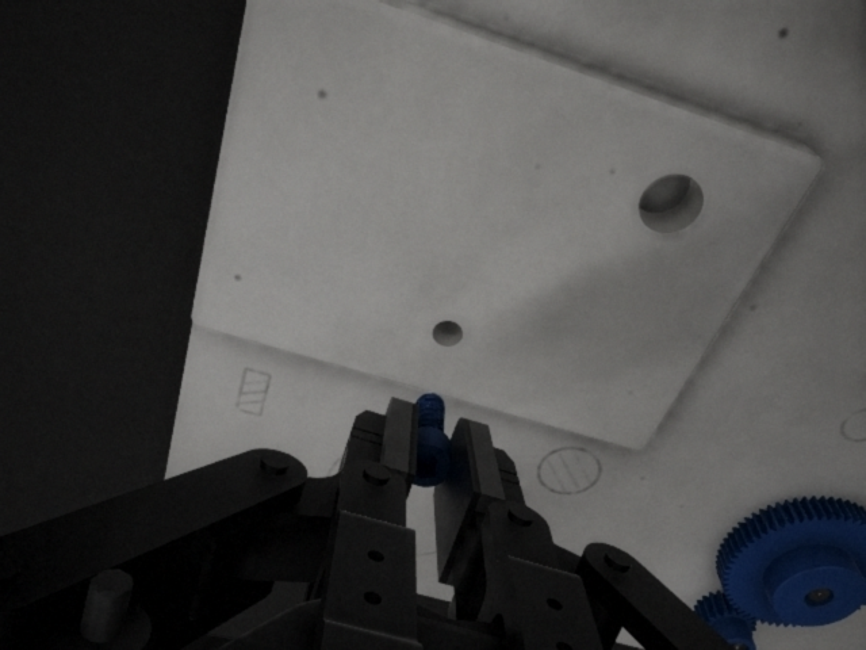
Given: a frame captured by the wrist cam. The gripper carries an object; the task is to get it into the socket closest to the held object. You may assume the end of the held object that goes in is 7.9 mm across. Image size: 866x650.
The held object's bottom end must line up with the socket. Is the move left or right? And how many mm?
4 mm right
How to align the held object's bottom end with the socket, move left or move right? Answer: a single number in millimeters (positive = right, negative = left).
4
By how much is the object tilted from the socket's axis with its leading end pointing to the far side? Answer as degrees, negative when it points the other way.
8
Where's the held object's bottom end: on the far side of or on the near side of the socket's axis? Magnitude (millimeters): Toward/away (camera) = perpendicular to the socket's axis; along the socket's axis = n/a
3 mm to the far side
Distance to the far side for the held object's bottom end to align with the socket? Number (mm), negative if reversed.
-3
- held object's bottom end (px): [430, 405]
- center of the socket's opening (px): [447, 334]
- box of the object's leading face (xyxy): [415, 393, 444, 418]
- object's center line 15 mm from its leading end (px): [427, 436]
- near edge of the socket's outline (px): [448, 321]
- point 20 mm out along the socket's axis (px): [446, 372]
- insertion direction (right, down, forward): [0.04, -0.53, 0.85]
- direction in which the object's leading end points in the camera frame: [0.04, -0.41, 0.91]
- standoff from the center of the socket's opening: 31 mm
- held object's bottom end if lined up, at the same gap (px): [445, 397]
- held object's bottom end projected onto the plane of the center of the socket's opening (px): [434, 342]
